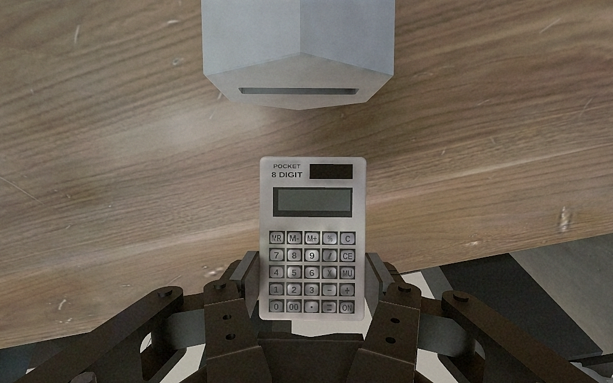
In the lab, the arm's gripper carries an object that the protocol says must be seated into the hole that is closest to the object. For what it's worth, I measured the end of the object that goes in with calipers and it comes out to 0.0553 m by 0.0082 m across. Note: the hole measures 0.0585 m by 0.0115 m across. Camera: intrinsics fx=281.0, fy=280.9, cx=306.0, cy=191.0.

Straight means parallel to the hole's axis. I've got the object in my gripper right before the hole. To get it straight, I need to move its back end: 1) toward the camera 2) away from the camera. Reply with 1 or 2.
2
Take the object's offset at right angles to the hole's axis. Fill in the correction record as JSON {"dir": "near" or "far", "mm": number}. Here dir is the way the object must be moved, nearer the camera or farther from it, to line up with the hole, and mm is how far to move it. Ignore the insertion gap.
{"dir": "near", "mm": 5.6}
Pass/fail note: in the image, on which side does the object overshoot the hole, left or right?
Right
